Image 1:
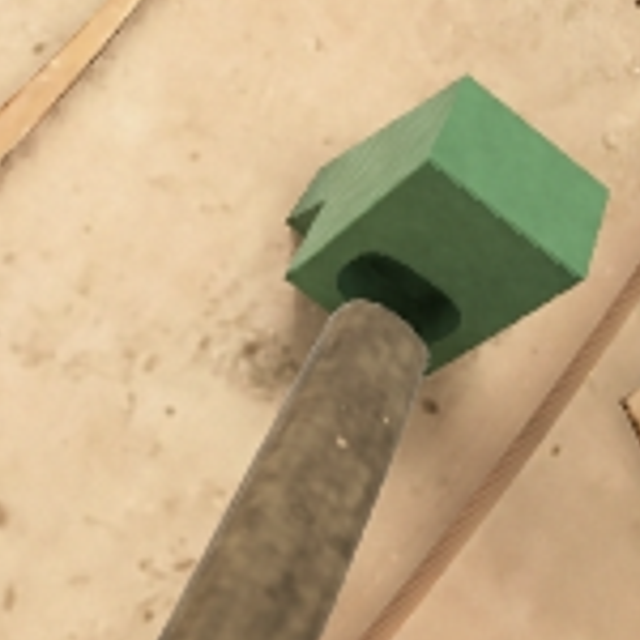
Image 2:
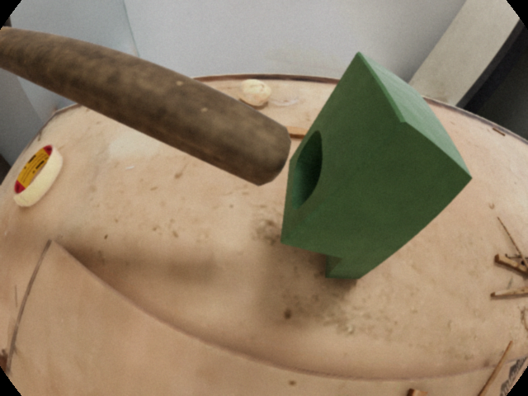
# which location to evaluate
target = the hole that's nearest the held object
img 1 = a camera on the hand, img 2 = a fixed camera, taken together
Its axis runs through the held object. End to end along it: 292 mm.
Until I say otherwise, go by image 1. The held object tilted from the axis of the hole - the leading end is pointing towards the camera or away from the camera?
away
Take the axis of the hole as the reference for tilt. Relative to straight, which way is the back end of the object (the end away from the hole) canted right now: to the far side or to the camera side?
Camera side
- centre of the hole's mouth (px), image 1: (397, 300)
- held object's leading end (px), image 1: (382, 332)
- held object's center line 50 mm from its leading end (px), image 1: (310, 489)
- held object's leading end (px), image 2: (280, 159)
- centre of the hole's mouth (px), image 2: (306, 168)
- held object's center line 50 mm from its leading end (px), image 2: (155, 99)
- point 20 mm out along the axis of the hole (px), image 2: (254, 150)
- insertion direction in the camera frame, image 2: [0.94, 0.30, 0.18]
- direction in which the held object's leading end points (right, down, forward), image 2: [0.87, 0.41, 0.27]
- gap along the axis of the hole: 10 mm
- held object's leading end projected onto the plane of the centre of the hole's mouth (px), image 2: (305, 168)
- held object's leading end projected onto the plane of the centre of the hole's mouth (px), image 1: (396, 300)
